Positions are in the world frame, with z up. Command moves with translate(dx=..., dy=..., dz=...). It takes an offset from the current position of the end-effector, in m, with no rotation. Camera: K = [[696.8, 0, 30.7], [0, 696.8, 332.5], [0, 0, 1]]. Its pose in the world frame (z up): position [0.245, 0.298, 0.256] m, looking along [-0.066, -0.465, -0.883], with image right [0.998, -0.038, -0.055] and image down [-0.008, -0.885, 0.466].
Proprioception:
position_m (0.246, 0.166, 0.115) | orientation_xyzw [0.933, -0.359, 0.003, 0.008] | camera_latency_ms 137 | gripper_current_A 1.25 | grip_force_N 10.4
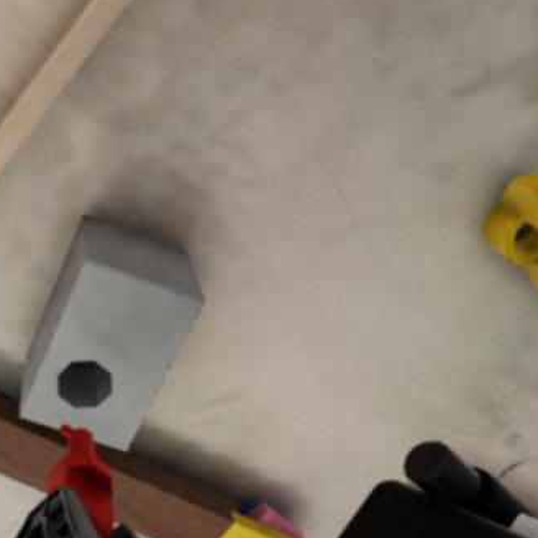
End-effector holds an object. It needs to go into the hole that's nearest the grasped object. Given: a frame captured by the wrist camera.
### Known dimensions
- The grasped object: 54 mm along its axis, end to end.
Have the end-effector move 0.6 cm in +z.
translate(dx=0.000, dy=0.000, dz=0.006)
